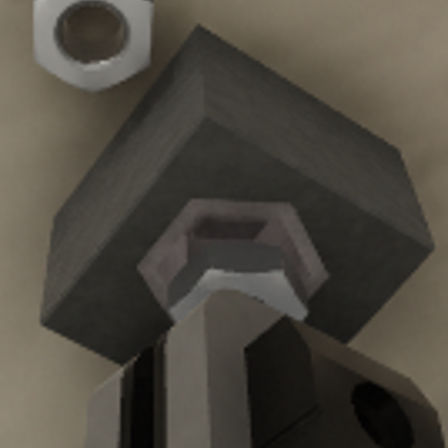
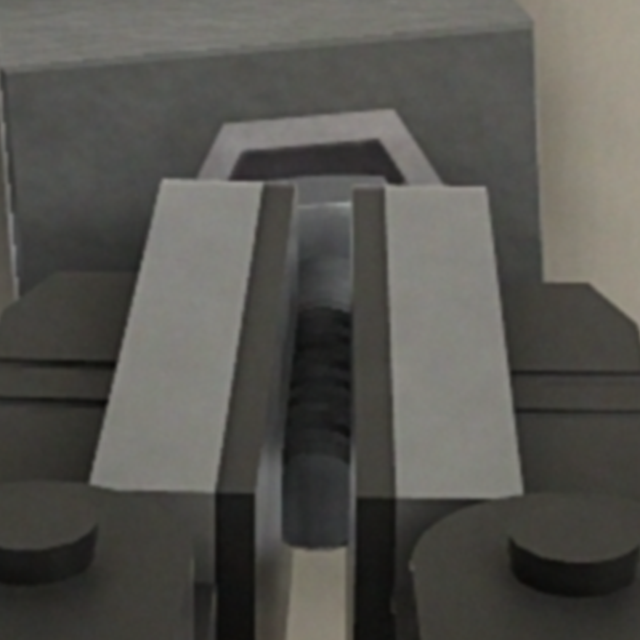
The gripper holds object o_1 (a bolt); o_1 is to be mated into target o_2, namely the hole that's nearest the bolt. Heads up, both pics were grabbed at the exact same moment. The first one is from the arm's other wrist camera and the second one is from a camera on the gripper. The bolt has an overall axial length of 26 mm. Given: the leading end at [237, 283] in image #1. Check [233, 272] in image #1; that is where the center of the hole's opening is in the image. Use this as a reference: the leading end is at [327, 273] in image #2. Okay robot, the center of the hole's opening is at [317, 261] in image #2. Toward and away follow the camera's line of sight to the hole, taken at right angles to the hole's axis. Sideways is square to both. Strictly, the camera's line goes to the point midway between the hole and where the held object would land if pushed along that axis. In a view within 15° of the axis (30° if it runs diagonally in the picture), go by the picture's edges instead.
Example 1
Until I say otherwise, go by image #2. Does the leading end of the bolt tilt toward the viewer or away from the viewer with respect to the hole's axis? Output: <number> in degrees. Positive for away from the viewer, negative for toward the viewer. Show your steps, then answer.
Leading end at [327, 273]
20 mm back along its center line: [319, 439]
If it were straight, that would be at [382, 393]
The difference has a component of 18.3 px away from the viewer
At about 19.18 px/mm, that's 18.3 / 19.18 = 1.0 mm
Its tail end leans asin(1.0 / 20) = 3° that way, so its leading end points toward the viewer
Answer: -3

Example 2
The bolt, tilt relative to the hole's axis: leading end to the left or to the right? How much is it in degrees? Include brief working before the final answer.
Leading end at [327, 273]
20 mm back along its center line: [319, 439]
If it were straight, that would be at [382, 393]
The difference has a component of 75.9 px to the left
At about 20.48 px/mm, that's 75.9 / 20.48 = 3.7 mm
Its tail end leans asin(3.7 / 20) = 11° that way, so its leading end points to the right
Answer: right, 11°
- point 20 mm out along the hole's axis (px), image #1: [247, 408]
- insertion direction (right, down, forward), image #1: [-0.01, -0.36, 0.93]
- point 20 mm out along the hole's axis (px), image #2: [369, 378]
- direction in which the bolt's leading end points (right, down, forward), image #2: [0.01, -0.37, 0.93]
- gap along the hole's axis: 2.3 mm
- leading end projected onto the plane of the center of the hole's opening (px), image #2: [321, 261]
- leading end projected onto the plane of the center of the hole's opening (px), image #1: [235, 270]
